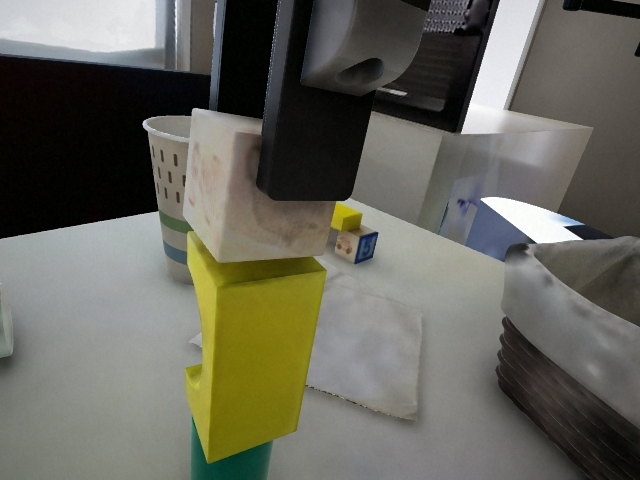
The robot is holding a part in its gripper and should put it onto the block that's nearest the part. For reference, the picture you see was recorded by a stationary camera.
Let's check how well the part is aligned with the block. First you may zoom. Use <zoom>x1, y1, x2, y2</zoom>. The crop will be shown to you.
<zoom>100, 90, 380, 370</zoom>
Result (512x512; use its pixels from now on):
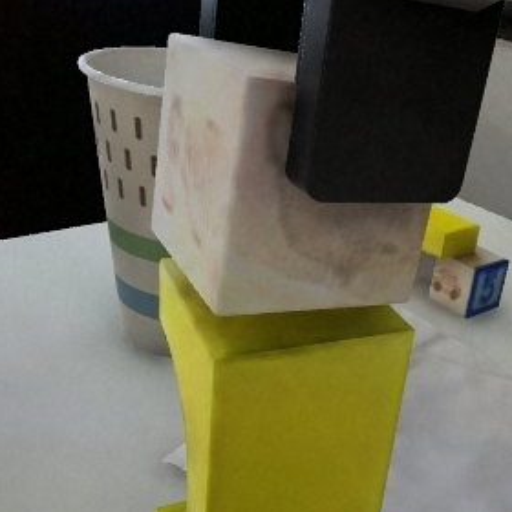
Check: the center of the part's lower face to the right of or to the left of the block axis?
Left
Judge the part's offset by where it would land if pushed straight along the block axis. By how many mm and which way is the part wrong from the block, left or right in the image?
1.3 mm left
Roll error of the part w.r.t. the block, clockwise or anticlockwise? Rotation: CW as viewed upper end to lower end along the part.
Anticlockwise
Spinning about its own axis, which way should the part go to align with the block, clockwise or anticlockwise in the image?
It should go clockwise.
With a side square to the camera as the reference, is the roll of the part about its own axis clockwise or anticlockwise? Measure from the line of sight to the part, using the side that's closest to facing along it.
Anticlockwise
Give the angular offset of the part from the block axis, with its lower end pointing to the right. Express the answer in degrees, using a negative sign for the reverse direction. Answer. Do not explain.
-4
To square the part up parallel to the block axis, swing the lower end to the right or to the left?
Right
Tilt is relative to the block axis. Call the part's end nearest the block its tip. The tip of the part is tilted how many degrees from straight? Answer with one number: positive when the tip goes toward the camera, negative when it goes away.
+3°
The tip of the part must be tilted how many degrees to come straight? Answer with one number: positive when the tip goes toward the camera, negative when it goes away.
-3°
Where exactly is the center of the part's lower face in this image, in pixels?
(276, 266)
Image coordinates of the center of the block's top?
(283, 293)
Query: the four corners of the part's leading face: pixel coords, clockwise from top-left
(149, 230), (319, 230), (410, 304), (214, 319)
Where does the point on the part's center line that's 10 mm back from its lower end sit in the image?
(287, 200)
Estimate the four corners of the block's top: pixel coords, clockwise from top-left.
(157, 258), (332, 246), (418, 329), (213, 359)
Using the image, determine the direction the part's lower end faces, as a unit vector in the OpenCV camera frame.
[-0.21, 0.91, 0.36]
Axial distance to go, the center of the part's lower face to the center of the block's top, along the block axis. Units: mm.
4.6 mm
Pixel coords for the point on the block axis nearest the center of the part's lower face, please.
(286, 264)
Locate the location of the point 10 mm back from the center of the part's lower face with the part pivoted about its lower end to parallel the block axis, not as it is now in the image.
(282, 201)
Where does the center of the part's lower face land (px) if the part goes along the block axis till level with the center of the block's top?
(274, 295)
